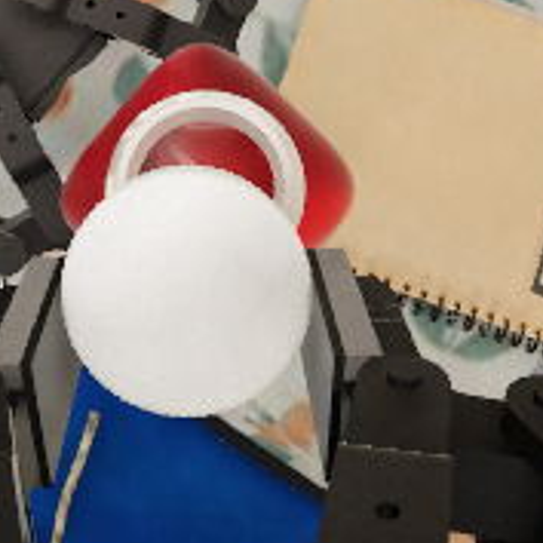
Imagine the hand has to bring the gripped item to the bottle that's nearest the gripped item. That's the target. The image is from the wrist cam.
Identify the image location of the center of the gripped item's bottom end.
(188, 280)

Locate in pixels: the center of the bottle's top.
(204, 185)

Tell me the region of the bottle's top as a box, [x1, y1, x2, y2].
[115, 97, 294, 274]

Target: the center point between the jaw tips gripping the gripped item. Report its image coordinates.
(188, 314)

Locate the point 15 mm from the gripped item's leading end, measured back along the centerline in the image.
(186, 296)

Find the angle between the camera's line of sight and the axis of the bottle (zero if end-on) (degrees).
3.0°

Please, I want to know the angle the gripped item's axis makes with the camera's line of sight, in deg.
9.9°

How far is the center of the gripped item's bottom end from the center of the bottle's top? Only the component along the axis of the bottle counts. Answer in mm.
Unclear from nearly end-on: about 0 to 14 mm. A side view would settle it.

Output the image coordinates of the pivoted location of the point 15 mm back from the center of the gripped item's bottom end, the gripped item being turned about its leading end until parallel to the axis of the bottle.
(185, 286)

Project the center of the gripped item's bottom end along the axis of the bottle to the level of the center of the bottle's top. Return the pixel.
(189, 278)

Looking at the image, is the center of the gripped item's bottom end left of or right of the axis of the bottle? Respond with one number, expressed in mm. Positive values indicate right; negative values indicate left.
-2.8

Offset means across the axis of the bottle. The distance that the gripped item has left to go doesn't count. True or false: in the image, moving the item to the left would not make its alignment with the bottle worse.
False

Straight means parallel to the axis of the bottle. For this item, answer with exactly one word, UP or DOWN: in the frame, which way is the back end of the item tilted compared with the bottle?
DOWN

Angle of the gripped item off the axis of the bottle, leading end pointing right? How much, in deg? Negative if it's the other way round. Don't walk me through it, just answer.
-0.6

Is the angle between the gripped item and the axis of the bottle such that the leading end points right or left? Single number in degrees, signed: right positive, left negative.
-0.6

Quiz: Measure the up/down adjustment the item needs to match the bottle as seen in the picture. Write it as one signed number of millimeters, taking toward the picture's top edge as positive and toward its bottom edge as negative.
+17.1 mm
